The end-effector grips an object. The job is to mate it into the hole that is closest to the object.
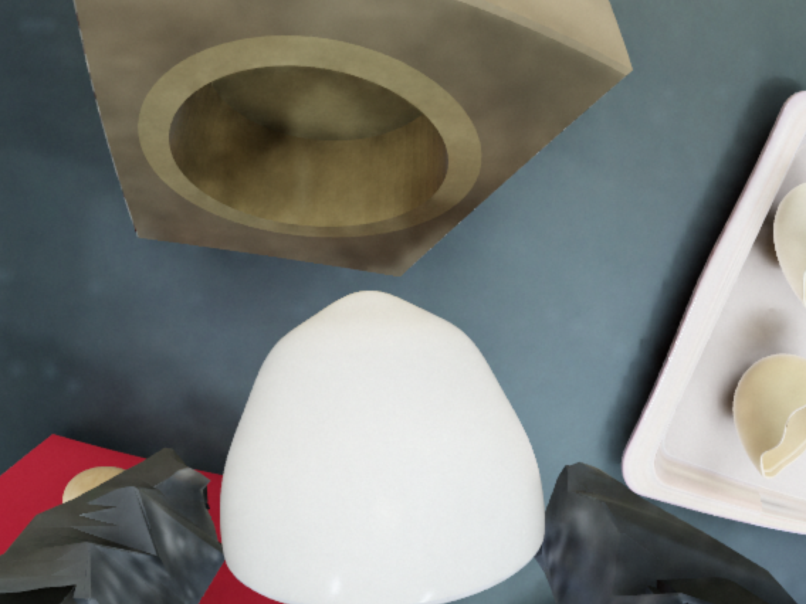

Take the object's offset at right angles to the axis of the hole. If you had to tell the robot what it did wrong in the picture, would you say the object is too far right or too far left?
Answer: I'd say it's too far right.

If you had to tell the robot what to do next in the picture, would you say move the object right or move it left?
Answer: I'd say move it left.

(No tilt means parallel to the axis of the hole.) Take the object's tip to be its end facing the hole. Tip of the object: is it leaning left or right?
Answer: Left.

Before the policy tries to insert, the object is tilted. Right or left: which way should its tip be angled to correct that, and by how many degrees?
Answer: Right, 8 degrees

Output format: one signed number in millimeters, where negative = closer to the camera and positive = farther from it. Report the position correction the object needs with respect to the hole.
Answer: 3.2

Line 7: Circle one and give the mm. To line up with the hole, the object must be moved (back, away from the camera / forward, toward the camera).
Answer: Back, away from the camera, 3.2 mm

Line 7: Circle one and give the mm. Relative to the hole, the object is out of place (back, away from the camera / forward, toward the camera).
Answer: Forward, toward the camera, 3.2 mm

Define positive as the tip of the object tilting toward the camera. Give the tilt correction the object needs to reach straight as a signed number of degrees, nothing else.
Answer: -8
